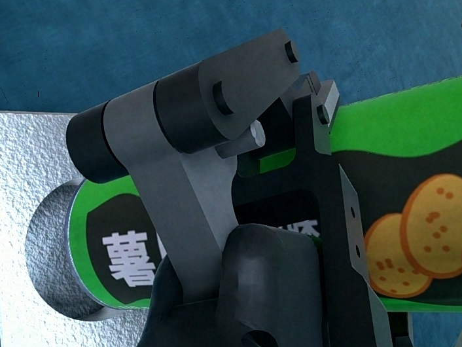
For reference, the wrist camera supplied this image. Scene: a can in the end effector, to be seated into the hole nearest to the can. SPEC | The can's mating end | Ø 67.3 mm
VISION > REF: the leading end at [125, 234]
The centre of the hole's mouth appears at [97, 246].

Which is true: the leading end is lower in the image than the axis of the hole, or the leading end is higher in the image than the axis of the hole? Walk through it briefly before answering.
Leading end at [125, 234], hole at [97, 246]
Gap along the axis ≈ 16.6 mm
Pushed straight in, it lands at [109, 237]
Its miss has a component of 7.2 px toward the top of the picture
Scale that way ≈ 2.07 px/mm
Offset = 7.2 / 2.07 = 3.5 mm
Answer: higher

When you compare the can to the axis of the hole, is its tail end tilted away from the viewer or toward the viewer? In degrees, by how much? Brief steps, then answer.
Leading end at [125, 234]
50 mm back along its center line: [208, 224]
If it were straight, that would be at [187, 223]
The difference has a component of 23.1 px away from the viewer
At about 2.02 px/mm, that's 23.1 / 2.02 = 11.4 mm
Its tail end leans asin(11.4 / 50) = 13° that way, so its leading end points toward the viewer
Answer: 13° away

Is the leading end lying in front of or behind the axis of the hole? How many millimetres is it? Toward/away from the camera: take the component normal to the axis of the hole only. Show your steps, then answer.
Leading end at [125, 234], hole at [97, 246]
Gap along the axis ≈ 16.6 mm
Pushed straight in, it lands at [109, 237]
Its miss has a component of 12.8 px away from the viewer
Scale that way ≈ 1.91 px/mm
Offset = 12.8 / 1.91 = 6.7 mm
Answer: 6.7 mm behind

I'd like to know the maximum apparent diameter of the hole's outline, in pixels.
145

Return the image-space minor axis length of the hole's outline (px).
134

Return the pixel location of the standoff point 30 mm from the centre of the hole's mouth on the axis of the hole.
[128, 242]

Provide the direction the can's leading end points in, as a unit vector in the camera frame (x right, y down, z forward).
[-0.79, 0.17, 0.59]

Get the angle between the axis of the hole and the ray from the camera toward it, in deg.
25

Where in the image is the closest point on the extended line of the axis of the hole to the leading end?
[113, 244]
